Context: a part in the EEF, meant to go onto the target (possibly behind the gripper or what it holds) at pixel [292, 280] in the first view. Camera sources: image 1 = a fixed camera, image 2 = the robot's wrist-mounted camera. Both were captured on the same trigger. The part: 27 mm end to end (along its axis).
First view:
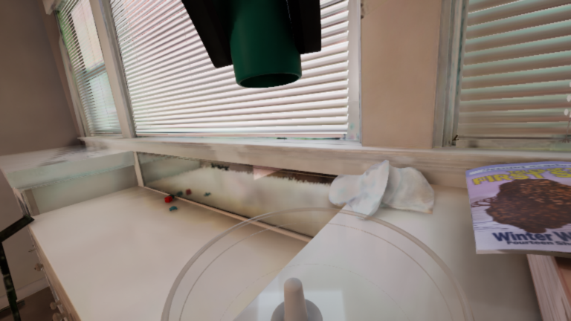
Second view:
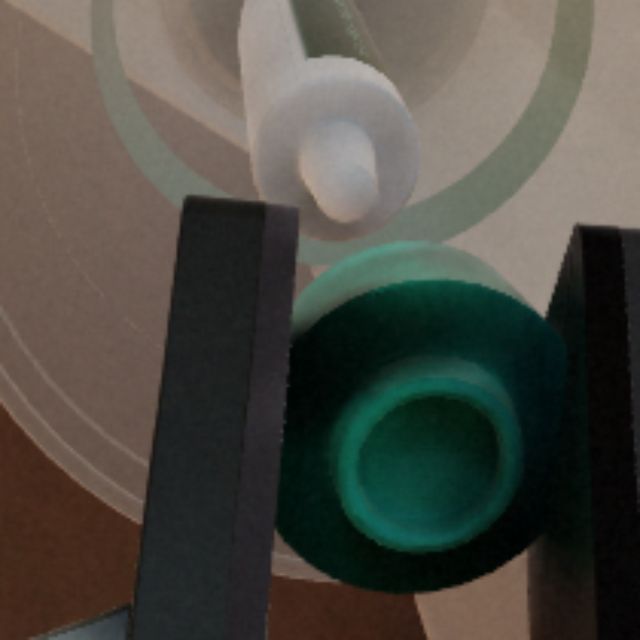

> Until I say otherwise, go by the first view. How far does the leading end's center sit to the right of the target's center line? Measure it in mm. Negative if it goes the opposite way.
-0.9
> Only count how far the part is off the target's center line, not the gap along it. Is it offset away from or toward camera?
Away
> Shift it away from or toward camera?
Toward
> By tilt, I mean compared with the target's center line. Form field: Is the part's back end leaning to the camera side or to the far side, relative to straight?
The back end leans 7° to the far side.
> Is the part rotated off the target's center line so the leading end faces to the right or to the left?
Right
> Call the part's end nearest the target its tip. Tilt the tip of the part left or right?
Left
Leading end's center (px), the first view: (270, 81)
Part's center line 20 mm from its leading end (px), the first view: (260, 5)
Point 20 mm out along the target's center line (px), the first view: (287, 225)
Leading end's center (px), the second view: (400, 365)
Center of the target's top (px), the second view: (347, 195)
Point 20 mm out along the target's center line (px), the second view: (365, 250)
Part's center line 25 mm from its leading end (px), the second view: (428, 457)
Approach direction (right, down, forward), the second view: [-0.14, -0.06, 0.99]
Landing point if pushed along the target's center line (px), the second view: (335, 158)
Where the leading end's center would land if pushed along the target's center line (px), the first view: (289, 272)
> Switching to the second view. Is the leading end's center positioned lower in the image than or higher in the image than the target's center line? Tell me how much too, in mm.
Higher, 3.8 mm
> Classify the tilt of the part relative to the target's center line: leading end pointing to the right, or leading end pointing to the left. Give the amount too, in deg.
Right, 2 deg
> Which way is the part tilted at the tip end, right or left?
Right
